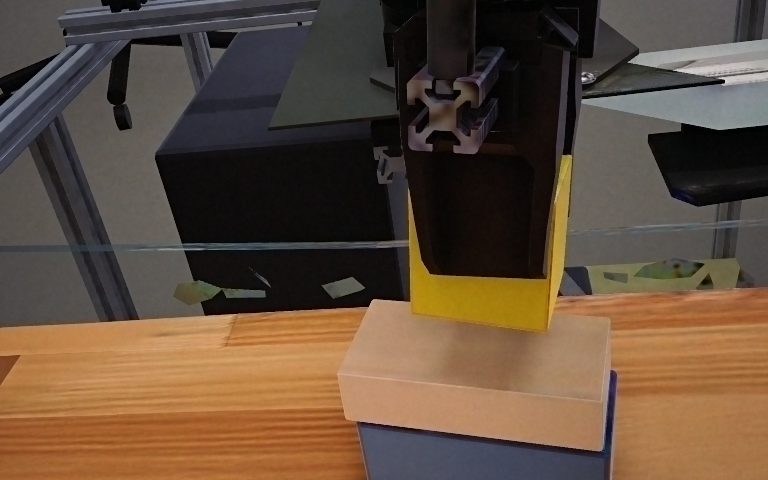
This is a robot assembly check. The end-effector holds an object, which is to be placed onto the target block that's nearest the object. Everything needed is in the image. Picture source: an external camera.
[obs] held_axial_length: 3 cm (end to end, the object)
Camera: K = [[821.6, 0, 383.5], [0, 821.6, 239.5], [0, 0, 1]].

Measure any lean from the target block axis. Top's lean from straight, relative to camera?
8° away from the camera.
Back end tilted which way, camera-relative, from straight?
Away from the camera.
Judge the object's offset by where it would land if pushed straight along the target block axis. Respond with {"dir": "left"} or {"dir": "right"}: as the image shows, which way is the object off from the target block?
{"dir": "right"}
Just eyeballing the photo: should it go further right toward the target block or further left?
It should go further left.
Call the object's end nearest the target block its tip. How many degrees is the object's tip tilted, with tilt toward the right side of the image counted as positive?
-6°
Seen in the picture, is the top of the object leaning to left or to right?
right
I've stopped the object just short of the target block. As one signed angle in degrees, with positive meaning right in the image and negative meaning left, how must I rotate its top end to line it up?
-6°
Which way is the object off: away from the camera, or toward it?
toward
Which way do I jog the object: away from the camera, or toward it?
away
